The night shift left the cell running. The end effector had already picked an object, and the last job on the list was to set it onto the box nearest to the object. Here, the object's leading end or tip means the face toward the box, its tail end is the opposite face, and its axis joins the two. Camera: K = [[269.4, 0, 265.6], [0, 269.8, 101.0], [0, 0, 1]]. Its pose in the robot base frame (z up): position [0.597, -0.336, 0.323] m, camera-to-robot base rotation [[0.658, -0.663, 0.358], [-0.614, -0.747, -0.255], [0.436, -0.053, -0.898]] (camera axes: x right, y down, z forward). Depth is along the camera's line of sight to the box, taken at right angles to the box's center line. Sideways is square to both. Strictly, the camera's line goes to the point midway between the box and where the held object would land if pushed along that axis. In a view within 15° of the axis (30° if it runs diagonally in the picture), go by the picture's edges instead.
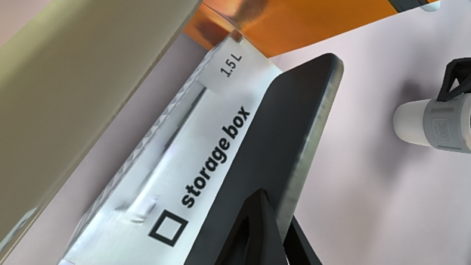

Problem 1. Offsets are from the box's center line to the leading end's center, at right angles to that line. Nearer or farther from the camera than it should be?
farther

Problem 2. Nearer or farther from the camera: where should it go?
nearer

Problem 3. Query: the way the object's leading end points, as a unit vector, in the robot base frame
[-0.12, -0.04, -0.99]

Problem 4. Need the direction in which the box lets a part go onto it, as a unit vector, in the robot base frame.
[0.00, 0.00, -1.00]

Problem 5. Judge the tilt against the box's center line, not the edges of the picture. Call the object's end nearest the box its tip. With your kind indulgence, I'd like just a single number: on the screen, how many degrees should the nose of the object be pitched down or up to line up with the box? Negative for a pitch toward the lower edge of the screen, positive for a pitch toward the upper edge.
+7°

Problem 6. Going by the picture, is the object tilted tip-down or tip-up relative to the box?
tip-down

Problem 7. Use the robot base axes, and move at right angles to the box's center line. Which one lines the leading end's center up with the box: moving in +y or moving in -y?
+y

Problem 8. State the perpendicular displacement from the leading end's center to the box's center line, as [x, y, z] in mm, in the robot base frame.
[-4.2, 7.6, 0.0]

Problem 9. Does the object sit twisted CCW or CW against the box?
It sits twisted 5° CCW.

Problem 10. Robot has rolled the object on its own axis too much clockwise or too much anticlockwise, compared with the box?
anticlockwise

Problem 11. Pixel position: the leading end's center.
(232,174)

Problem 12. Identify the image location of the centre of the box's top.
(210,164)

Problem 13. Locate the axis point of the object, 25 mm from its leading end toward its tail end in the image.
(247,177)

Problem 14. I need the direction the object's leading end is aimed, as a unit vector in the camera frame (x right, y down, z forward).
[-0.49, 0.16, 0.86]

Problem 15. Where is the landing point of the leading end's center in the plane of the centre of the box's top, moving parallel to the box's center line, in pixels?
(220,167)

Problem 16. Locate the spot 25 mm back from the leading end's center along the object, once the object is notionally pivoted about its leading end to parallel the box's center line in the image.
(245,181)

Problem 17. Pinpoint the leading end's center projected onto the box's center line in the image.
(221,171)
